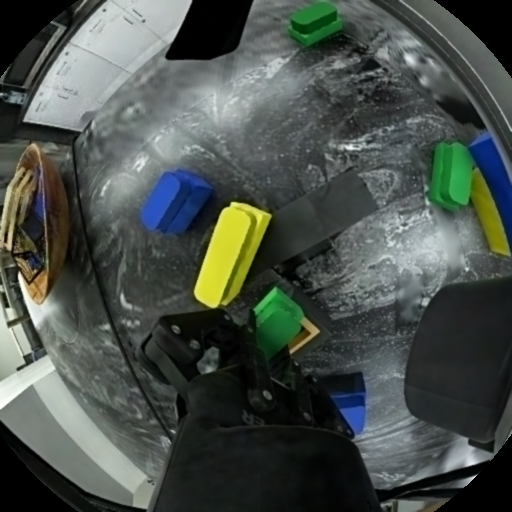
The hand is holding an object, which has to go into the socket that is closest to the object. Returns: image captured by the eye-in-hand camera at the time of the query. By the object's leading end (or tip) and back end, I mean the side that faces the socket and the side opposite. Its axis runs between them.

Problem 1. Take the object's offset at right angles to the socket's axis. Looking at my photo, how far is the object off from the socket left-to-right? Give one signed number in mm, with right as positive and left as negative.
-18 mm

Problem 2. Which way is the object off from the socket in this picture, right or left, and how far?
Left, 18 mm

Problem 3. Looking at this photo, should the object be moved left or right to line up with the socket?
It should be moved right.

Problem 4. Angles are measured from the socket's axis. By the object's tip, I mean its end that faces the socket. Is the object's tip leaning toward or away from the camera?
It's leaning away from the camera.

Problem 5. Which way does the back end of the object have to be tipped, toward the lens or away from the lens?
Away from the lens

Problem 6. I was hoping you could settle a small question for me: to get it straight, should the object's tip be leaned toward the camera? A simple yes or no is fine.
Yes

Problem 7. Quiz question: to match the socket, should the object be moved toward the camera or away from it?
Away from it

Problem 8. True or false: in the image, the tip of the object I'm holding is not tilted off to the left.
False

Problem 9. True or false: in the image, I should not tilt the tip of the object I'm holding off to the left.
True
